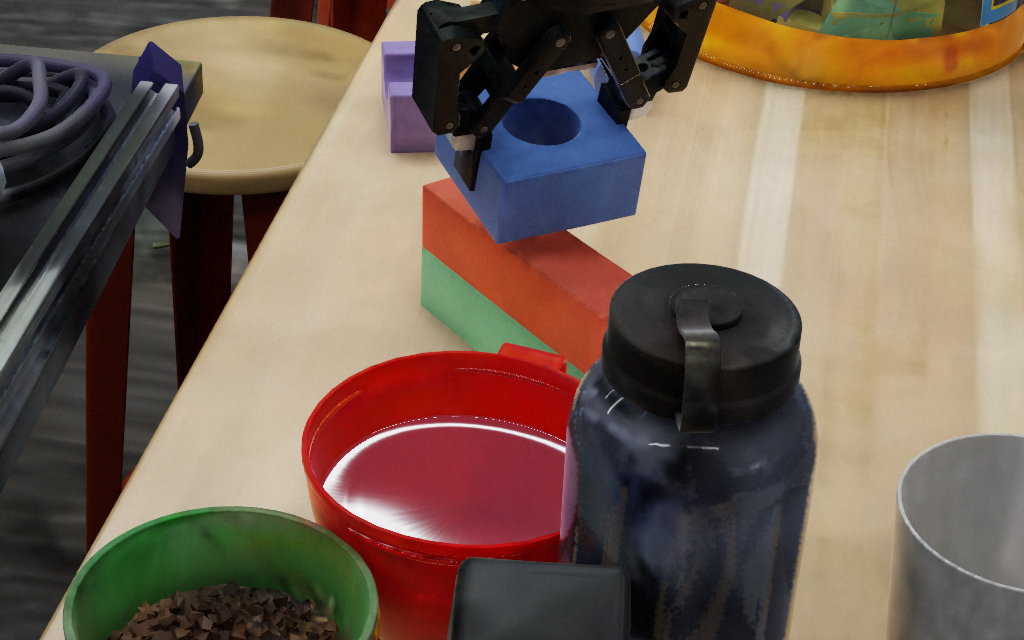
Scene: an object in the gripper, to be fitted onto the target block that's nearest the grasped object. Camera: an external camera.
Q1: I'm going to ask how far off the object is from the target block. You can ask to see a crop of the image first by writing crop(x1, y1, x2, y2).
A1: crop(320, 20, 720, 420)
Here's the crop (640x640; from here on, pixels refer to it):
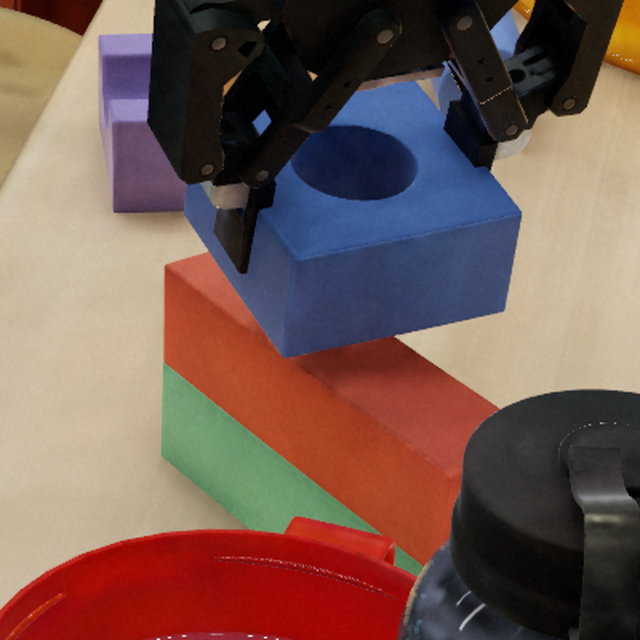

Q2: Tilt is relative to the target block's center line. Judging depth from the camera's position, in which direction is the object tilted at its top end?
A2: Toward the camera's position

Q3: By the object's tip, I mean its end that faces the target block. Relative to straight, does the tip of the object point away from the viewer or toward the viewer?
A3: away

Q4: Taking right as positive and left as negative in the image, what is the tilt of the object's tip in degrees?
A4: -3.9°

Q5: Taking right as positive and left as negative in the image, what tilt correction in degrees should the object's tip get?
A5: 3.9°

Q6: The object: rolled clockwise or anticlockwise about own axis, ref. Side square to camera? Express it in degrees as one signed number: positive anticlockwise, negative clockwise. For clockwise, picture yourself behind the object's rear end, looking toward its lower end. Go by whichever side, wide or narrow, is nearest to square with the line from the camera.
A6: 30.5

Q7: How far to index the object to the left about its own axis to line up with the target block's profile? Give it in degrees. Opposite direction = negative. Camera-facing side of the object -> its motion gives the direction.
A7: -10.5

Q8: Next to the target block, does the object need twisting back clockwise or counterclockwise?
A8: counterclockwise

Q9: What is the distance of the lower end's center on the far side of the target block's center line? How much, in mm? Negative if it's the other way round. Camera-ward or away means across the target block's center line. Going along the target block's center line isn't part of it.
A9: 4.5

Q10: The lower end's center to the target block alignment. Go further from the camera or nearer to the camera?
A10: nearer

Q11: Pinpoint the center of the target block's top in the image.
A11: (347, 348)

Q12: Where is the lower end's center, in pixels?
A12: (342, 263)

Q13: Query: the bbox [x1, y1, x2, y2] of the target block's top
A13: [161, 233, 548, 478]

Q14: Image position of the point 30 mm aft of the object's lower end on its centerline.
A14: (353, 184)

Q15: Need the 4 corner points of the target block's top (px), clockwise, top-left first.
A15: (161, 263), (256, 233), (548, 440), (449, 478)

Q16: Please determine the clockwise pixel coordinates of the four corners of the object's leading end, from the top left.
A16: (180, 213), (397, 171), (507, 313), (282, 361)

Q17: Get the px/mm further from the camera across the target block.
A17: 1.7

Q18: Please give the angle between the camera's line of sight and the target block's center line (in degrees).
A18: 59.1 degrees

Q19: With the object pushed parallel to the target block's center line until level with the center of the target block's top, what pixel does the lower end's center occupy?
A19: (338, 340)

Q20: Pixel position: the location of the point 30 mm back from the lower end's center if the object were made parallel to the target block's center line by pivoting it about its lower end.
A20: (346, 176)
